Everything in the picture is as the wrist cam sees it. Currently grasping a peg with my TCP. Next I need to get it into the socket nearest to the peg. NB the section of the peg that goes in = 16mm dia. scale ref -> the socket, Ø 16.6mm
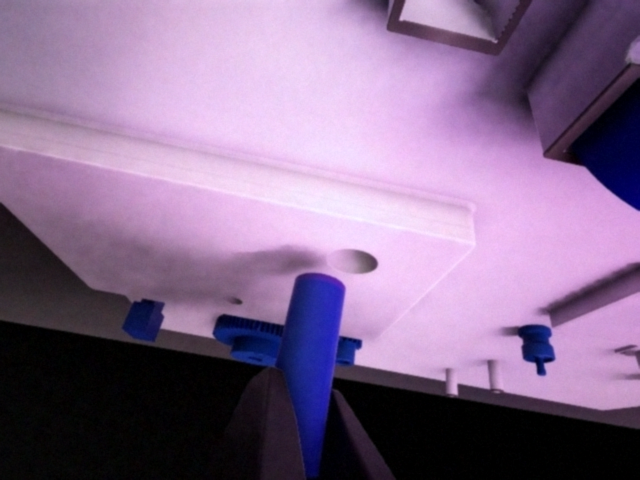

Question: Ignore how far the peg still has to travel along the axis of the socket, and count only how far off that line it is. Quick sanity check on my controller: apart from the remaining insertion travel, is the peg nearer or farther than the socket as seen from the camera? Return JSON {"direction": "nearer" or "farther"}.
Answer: {"direction": "nearer"}

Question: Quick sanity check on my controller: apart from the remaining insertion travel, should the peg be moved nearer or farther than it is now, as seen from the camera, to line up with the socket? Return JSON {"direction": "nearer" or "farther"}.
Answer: {"direction": "farther"}

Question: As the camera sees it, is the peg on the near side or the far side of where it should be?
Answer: the near side

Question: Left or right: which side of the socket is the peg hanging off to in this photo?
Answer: left

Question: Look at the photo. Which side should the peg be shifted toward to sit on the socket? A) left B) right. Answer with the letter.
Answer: B

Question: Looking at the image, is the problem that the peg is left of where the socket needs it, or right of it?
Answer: It's left of it.

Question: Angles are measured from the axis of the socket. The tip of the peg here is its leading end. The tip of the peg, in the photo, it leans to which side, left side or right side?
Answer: right

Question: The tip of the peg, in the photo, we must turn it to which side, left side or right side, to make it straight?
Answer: left

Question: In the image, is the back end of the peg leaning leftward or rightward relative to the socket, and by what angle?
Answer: Leftward, 1.9°
